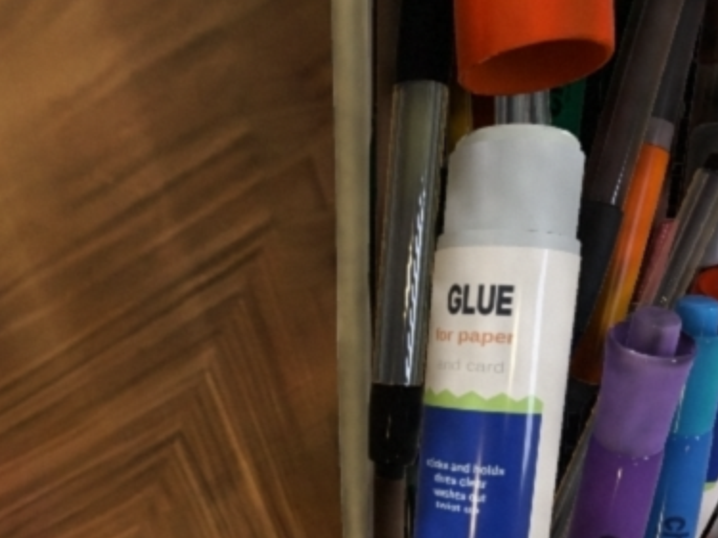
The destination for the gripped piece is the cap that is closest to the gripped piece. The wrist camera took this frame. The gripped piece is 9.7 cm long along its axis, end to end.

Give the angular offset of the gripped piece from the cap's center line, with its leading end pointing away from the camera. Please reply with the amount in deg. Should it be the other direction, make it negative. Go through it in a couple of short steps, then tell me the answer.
If it were straight, the gripped piece would be seen about 76° from end-on
It's seen about 74° from end-on
Its rear end leans 76 - 74 = 2° toward the camera, so its leading end points away from the camera
Answer: 2
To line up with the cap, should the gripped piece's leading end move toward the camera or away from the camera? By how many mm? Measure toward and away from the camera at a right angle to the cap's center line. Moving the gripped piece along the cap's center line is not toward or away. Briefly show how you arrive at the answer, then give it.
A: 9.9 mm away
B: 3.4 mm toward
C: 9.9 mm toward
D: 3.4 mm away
Leading end at (517, 141), cap at (534, 69)
Gap along the axis ≈ 12.4 mm
Pushed straight in, it lands at (512, 66)
Its miss has a component of 6.6 px toward the camera
Scale that way ≈ 1.93 px/mm
Offset = 6.6 / 1.93 = 3.4 mm
Answer: D
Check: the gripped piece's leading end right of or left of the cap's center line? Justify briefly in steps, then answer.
Leading end at (517, 141), cap at (534, 69)
Gap along the axis ≈ 12.4 mm
Pushed straight in, it lands at (512, 66)
Its miss has a component of 22.2 px left
Scale that way ≈ 5.78 px/mm
Offset = 22.2 / 5.78 = 3.8 mm
Answer: Left
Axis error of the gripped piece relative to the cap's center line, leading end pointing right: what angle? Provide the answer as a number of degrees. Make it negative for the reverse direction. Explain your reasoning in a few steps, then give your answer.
Leading end at (517, 141)
50 mm back along its center line: (495, 419)
If it were straight, that would be at (535, 417)
The difference has a component of 39.8 px left
At about 5.3 px/mm, that's 39.8 / 5.3 = 7.5 mm
Its rear end leans asin(7.5 / 50) = 9° that way, so its leading end points right
Answer: 9
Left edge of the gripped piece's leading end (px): (456, 142)
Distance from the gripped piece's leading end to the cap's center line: 5.2 mm
